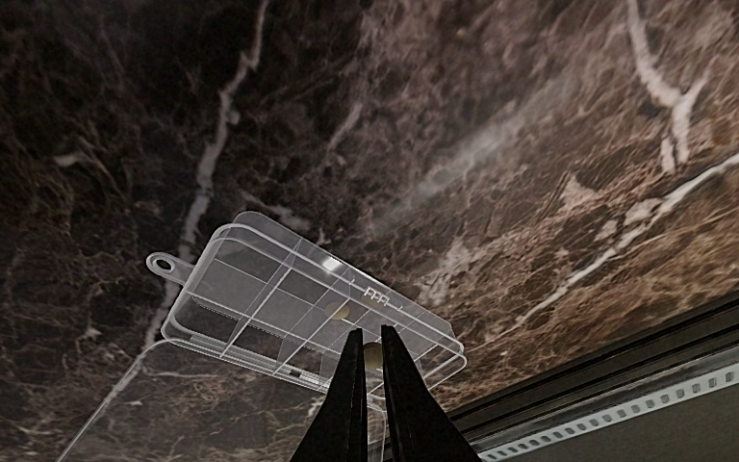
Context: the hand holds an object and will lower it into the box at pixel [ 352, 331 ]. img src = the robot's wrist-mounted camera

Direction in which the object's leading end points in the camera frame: [-0.04, -0.30, 0.95]
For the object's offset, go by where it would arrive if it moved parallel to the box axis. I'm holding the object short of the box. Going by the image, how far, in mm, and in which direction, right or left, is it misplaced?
8.4 mm, right
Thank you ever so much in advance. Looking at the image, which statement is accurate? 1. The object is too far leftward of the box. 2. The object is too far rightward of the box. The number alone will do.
2
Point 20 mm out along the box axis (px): (351, 382)
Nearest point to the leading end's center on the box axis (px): (352, 336)
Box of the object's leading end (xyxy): [358, 339, 385, 360]
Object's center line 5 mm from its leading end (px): (373, 359)
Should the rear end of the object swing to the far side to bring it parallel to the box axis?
Yes
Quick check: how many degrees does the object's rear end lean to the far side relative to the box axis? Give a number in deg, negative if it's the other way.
-12
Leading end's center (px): (372, 350)
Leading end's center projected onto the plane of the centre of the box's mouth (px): (372, 345)
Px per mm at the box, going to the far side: 1.5
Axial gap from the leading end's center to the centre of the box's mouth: 2.4 mm
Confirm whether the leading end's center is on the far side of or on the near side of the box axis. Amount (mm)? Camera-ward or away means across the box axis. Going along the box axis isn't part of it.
9.9 mm to the far side
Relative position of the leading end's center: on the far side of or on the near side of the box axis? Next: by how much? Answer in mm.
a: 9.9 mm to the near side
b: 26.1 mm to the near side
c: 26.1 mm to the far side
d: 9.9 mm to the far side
d
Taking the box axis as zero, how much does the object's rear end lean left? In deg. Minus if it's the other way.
1
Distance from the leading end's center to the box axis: 13.0 mm
